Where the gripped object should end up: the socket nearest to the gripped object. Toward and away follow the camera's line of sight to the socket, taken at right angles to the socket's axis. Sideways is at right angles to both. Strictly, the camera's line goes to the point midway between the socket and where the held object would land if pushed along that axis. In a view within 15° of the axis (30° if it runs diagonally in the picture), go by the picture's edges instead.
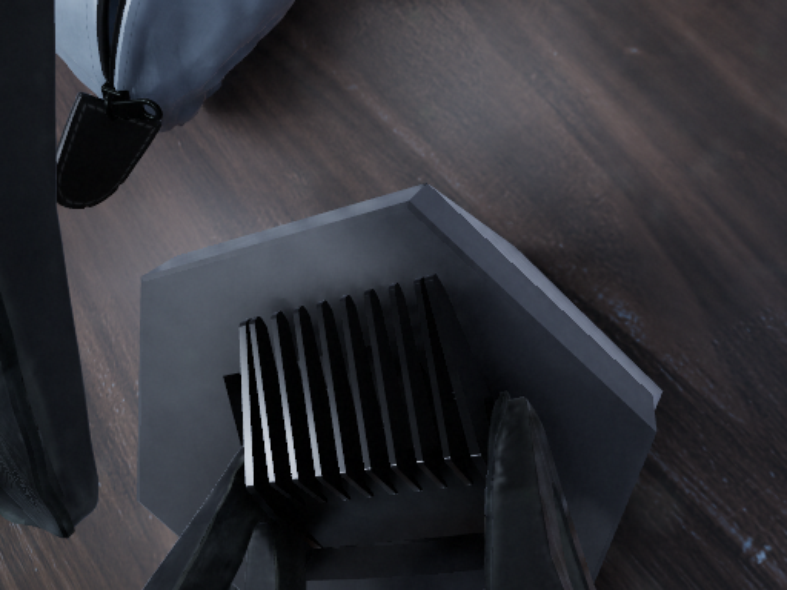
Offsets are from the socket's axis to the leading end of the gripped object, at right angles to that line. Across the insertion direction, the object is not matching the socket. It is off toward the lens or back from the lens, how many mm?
Toward the lens, 21.5 mm.
